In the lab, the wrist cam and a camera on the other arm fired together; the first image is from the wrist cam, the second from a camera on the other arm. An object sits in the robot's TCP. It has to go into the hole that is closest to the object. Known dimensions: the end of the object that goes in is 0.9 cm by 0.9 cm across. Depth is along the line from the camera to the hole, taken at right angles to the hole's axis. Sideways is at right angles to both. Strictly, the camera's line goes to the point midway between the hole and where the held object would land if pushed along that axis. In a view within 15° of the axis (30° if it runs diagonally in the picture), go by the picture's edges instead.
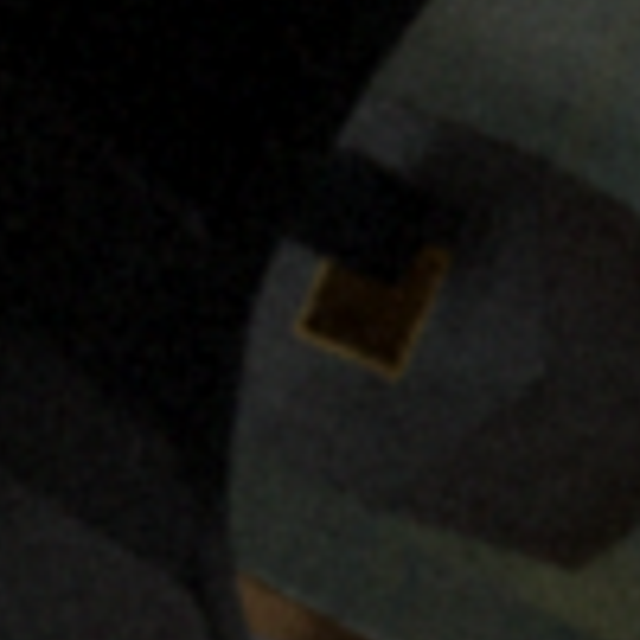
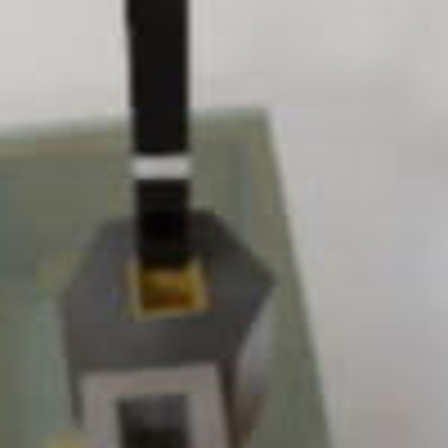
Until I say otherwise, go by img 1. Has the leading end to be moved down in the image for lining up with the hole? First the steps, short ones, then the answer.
Leading end at (396, 230), hole at (372, 293)
Gap along the axis ≈ 0.8 mm
Pushed straight in, it lands at (401, 233)
Its miss has a component of 67.3 px up in the image
Scale that way ≈ 11.35 px/mm
Offset = 67.3 / 11.35 = 5.9 mm
So: yes

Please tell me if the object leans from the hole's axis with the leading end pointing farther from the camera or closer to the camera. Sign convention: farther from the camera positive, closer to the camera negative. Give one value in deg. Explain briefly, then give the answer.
Leading end at (396, 230)
10 mm back along its center line: (342, 203)
If it were straight, that would be at (341, 204)
The difference has a component of 0.0 px farther from the camera
At about 9.87 px/mm, that's 0.0 / 9.87 = 0.0 mm
Its rear end leans asin(0.0 / 10) = 0° that way
So: 0

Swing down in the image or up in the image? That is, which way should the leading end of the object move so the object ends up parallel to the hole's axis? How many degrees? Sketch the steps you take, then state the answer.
Leading end at (396, 230)
10 mm back along its center line: (342, 203)
If it were straight, that would be at (341, 204)
The difference has a component of 1.1 px up in the image
At about 11.74 px/mm, that's 1.1 / 11.74 = 0.1 mm
Its rear end leans asin(0.1 / 10) = 1° that way, so its leading end points down in the image
So: up, 1°
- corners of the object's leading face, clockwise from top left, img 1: (386, 172), (453, 211), (407, 290), (341, 250)
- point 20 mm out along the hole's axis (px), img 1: (256, 242)
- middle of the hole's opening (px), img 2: (167, 285)
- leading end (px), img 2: (164, 256)
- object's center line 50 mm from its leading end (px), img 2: (158, 49)
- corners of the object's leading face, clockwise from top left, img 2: (142, 239), (187, 239), (187, 274), (142, 274)
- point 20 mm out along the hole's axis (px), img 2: (166, 212)
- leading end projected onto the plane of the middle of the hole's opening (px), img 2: (164, 259)
